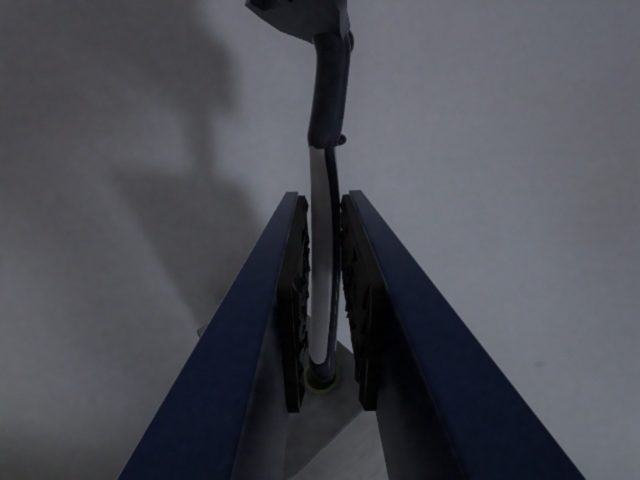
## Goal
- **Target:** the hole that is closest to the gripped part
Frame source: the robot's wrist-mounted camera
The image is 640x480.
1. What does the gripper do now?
Swing the gripped part's tail end 15° left, pivoting on its leading end. Shift the gripped part 0.7 mm left and 2.9 mm away from the camera. Then guide it straight in.
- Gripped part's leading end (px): [322, 373]
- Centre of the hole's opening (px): [321, 374]
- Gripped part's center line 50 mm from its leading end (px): [323, 252]
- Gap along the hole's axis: 3.7 mm
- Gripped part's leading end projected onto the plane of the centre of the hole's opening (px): [325, 379]
